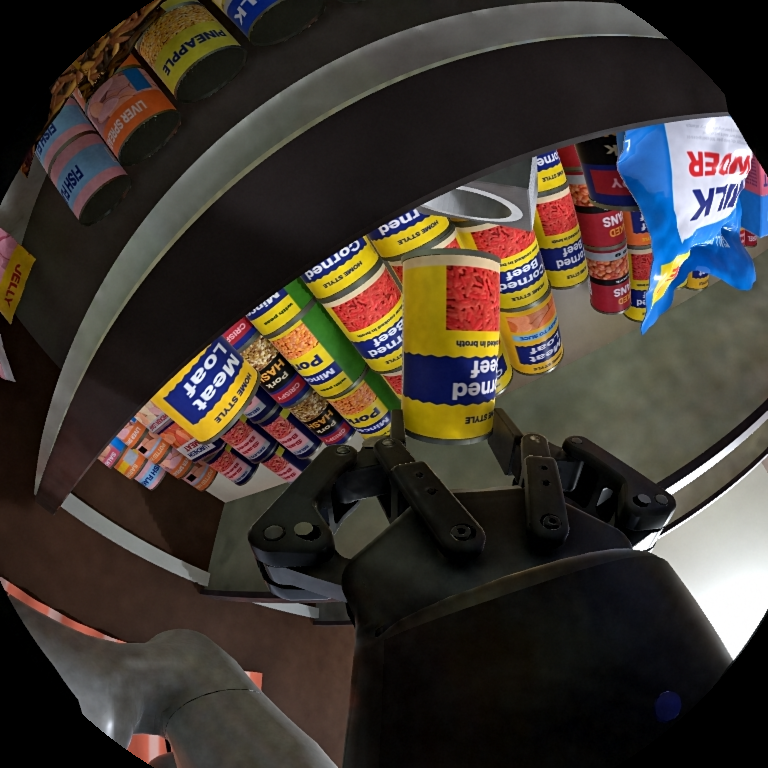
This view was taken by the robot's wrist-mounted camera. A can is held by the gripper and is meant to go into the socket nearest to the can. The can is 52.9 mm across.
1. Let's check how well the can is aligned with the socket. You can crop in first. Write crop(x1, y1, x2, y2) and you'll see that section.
crop(260, 140, 670, 550)
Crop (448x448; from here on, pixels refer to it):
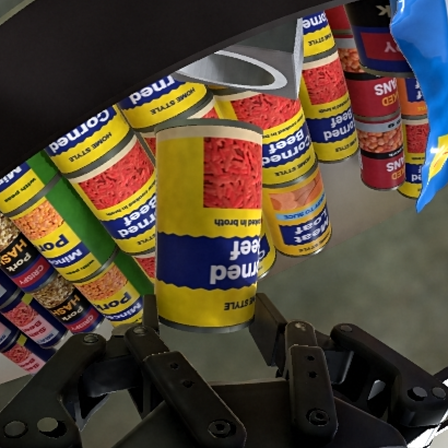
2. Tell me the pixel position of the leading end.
(208, 130)
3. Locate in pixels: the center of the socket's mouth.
(220, 70)
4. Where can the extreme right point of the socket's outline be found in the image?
(274, 82)
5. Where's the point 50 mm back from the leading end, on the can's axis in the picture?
(207, 232)
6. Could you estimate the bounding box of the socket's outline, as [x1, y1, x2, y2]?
[166, 51, 274, 86]
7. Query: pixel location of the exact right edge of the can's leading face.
(262, 133)
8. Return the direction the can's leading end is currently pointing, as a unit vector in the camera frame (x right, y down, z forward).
[0.00, -0.98, -0.21]
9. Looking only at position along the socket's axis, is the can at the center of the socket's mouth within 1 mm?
No
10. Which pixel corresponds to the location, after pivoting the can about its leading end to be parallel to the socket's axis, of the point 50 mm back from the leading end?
(189, 227)
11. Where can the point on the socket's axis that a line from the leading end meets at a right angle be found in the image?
(209, 130)
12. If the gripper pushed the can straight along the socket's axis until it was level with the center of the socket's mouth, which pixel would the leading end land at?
(219, 70)
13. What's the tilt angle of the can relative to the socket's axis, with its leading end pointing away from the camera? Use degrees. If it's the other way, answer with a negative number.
+7
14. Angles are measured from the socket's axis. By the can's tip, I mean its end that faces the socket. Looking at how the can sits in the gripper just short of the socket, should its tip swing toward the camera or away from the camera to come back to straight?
Its tip should swing 7° toward the camera.
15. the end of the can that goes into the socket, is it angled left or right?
left
